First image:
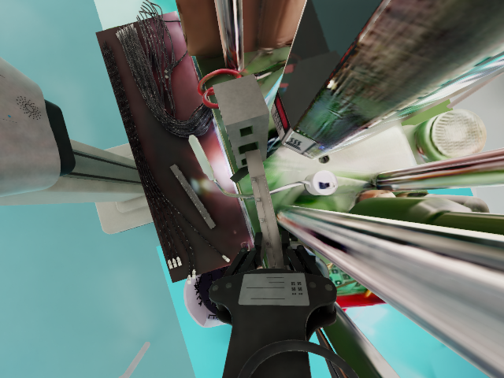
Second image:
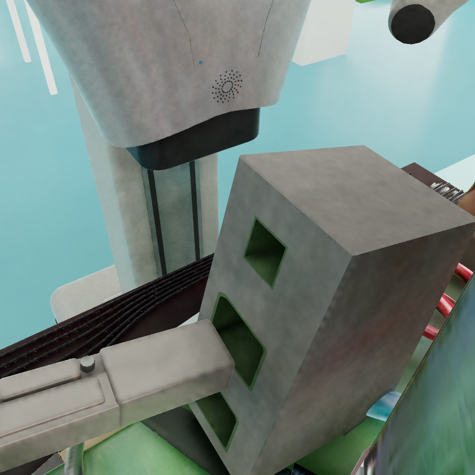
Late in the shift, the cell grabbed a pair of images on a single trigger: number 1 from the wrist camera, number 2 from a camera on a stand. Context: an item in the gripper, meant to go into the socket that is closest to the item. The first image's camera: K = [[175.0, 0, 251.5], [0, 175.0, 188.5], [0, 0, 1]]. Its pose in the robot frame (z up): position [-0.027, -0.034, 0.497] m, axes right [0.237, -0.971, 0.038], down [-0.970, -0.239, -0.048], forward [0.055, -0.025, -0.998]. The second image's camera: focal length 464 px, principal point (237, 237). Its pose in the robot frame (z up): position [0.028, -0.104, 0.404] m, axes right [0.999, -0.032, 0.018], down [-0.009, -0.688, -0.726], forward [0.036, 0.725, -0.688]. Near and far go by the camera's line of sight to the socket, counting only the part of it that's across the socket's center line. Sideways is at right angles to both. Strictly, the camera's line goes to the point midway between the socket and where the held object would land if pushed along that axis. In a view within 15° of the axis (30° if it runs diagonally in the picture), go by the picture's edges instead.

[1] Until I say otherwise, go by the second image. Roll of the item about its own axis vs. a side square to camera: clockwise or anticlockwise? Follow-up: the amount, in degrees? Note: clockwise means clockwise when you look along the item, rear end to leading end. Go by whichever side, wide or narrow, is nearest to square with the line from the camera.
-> anticlockwise, 32.5 deg

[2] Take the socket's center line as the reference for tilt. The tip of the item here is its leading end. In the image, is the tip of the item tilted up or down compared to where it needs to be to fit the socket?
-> down

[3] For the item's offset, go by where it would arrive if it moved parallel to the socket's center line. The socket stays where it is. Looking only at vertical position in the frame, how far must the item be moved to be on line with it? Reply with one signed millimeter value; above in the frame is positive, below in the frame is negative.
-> +2 mm

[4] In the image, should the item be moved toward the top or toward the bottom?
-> Top

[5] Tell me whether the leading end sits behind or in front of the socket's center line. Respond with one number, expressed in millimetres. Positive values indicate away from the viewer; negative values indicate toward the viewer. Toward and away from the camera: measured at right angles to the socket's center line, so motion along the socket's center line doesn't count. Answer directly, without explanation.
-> -1

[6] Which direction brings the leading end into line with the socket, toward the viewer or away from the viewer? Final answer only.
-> away

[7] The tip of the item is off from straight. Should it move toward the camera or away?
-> away

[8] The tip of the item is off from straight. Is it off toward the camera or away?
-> toward

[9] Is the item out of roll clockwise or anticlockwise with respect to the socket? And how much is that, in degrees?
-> clockwise, 0.8 deg

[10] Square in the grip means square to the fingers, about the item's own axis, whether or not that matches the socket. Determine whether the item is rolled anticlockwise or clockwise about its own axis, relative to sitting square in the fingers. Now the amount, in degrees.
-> clockwise, 11.2 deg
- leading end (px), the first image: (252, 152)
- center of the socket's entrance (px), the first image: (248, 147)
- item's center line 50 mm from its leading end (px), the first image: (261, 191)
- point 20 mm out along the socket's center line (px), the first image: (253, 162)
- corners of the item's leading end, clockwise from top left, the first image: (244, 151), (259, 148), (259, 152), (245, 155)
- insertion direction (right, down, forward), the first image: [-0.30, -0.91, 0.29]
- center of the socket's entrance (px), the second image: (235, 339)
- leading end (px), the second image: (220, 352)
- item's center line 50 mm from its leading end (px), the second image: (37, 411)
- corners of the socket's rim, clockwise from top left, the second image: (221, 291), (265, 347), (249, 387), (209, 332)
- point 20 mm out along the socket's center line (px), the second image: (177, 359)
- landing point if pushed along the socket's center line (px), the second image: (239, 344)
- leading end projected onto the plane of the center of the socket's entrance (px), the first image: (250, 147)
